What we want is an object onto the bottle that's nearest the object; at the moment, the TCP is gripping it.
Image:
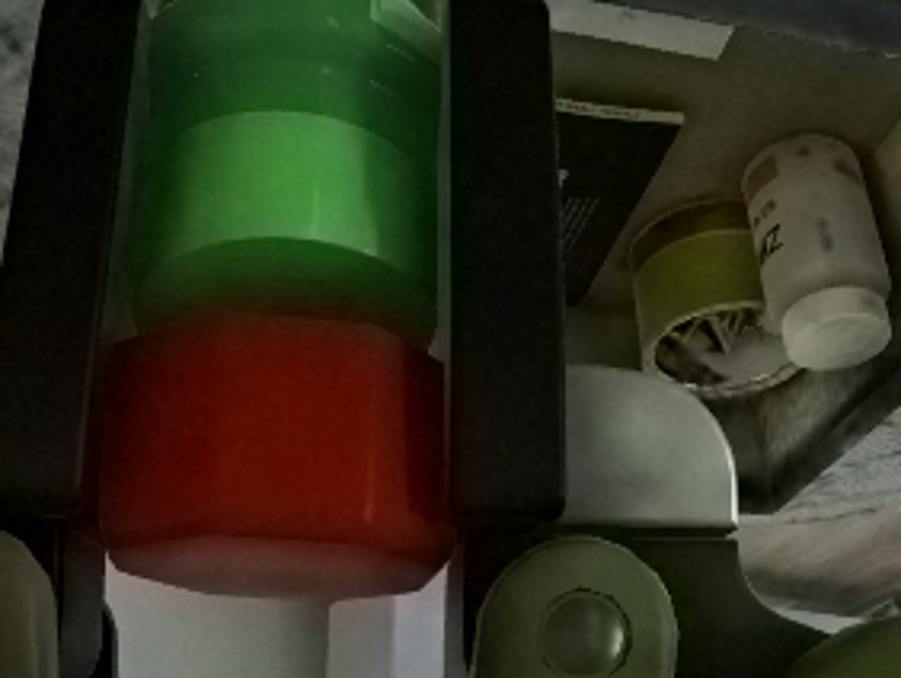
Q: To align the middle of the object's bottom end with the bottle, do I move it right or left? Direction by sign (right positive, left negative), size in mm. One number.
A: 0
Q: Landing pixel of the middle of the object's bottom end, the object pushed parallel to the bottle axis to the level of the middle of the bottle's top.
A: (285, 328)
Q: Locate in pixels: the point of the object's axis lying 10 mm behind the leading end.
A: (275, 521)
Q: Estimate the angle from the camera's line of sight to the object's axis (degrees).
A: 69°
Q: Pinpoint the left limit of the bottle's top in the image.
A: (128, 319)
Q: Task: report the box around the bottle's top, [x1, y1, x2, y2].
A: [129, 235, 437, 401]
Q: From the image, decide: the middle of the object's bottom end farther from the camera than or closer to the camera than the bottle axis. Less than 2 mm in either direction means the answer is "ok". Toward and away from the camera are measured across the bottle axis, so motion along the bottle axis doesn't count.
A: ok
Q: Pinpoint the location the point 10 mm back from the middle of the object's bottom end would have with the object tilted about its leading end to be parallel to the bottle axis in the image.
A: (276, 514)
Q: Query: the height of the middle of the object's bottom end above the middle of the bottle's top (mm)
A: 4 mm
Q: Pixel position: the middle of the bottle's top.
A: (283, 327)
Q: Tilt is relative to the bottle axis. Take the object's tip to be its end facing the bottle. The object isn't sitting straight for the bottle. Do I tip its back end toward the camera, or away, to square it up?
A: Toward
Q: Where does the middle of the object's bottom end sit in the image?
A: (282, 381)
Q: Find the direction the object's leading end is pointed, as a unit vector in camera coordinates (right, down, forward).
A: [0.04, -0.93, 0.37]
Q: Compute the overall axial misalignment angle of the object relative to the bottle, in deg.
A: 9°
